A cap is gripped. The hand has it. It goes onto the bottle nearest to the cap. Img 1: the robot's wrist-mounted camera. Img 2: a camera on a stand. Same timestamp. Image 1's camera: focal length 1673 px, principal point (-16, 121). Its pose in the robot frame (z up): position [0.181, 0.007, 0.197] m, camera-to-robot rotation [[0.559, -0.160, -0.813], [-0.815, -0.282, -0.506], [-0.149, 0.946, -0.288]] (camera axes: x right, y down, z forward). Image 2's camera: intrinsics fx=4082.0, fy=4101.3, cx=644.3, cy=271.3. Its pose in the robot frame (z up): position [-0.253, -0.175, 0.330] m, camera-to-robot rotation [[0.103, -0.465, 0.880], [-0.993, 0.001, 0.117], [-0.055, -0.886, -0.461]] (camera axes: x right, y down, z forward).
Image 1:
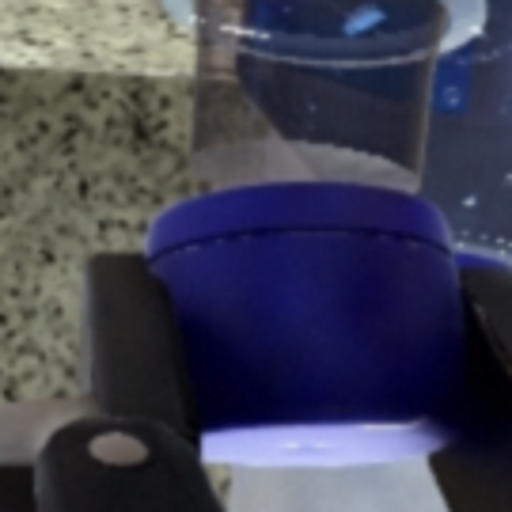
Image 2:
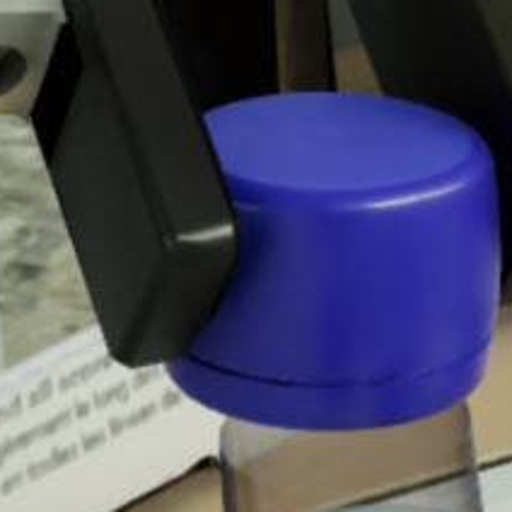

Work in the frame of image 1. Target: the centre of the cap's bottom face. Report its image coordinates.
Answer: (294, 223)

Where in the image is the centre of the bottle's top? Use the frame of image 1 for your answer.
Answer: (302, 176)

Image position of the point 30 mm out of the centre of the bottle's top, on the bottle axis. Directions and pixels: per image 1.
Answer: (272, 478)

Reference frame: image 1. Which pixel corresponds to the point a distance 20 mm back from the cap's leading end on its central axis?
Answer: (304, 427)

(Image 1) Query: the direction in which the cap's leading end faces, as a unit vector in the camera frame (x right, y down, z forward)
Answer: [0.01, -0.94, 0.33]

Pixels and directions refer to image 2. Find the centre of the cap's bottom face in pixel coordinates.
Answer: (326, 368)

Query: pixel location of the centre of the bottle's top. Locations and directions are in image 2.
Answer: (344, 425)

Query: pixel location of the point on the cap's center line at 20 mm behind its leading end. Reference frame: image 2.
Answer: (329, 158)

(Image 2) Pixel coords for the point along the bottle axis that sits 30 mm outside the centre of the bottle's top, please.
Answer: (314, 123)

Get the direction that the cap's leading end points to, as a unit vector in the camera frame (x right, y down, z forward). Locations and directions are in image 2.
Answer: [-0.04, 0.93, 0.37]

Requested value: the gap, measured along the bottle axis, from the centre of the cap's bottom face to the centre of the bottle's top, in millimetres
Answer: 5.3 mm

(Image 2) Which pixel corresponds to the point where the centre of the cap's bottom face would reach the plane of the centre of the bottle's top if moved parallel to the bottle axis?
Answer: (332, 420)

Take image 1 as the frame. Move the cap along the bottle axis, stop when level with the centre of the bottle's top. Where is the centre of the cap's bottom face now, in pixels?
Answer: (299, 172)

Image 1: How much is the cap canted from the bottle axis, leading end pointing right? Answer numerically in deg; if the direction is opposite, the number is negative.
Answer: -8

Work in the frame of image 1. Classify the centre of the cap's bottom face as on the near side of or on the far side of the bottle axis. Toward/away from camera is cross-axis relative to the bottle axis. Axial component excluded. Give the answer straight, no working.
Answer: Near side

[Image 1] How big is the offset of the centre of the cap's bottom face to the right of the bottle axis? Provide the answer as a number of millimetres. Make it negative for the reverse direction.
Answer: -0.4

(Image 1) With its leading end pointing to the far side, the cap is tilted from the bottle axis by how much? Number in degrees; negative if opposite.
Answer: 1
